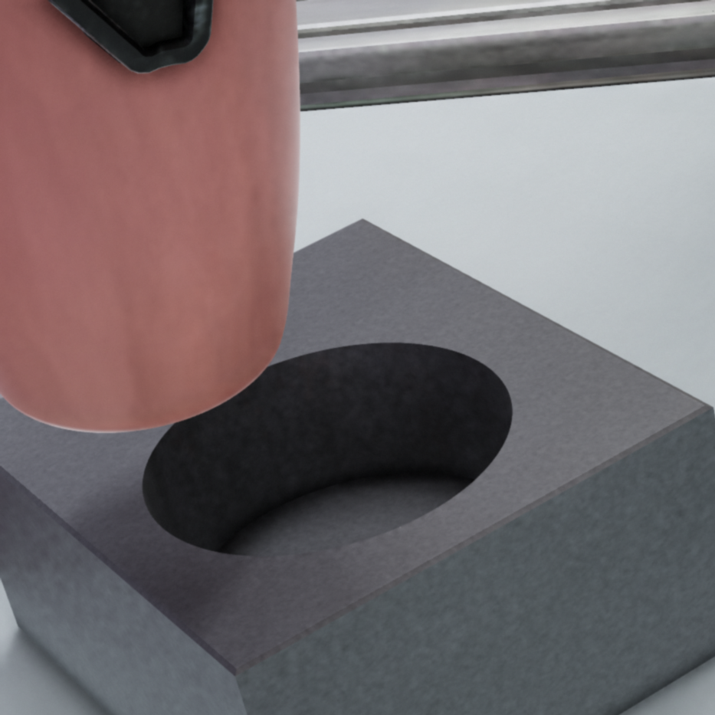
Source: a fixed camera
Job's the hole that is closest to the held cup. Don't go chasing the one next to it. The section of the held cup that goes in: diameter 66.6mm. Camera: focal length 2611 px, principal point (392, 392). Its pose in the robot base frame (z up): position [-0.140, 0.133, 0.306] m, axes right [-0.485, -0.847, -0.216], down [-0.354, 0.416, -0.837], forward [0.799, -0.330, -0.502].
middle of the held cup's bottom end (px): (138, 345)
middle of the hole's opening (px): (326, 443)
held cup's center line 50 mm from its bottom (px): (89, 108)
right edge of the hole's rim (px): (507, 389)
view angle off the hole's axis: 59 deg
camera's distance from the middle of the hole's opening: 49.4 cm
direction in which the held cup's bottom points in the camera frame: [0.10, 0.79, 0.61]
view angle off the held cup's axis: 55 deg
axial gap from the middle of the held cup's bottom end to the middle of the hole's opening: 34.0 mm
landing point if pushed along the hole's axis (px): (186, 499)
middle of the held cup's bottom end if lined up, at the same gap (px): (283, 289)
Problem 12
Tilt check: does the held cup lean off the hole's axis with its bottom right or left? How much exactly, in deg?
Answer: left, 5 deg
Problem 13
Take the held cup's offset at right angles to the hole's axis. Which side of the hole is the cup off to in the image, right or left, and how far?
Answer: Left, 28.2 mm
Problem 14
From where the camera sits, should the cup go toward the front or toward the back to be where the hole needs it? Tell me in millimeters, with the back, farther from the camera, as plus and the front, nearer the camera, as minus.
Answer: +5.1 mm
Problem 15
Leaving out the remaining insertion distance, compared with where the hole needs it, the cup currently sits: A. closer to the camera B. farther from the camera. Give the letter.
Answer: A
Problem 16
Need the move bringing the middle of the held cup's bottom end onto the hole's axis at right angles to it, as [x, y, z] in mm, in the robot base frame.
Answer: [-4.1, -28.4, 0.0]
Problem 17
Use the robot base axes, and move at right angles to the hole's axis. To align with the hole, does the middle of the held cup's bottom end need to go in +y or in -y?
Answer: -y
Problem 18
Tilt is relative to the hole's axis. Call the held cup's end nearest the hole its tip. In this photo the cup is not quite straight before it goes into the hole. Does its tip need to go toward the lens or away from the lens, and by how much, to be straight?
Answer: Toward the lens, 8°
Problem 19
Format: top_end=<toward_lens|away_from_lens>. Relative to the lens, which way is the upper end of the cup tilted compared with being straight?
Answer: top_end=toward_lens
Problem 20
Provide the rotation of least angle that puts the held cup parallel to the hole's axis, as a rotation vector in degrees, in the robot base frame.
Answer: [-2, 9, 0]
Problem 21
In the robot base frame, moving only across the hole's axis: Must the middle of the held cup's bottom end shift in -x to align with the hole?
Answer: yes
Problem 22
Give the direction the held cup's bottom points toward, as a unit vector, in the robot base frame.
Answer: [0.16, 0.04, -0.99]
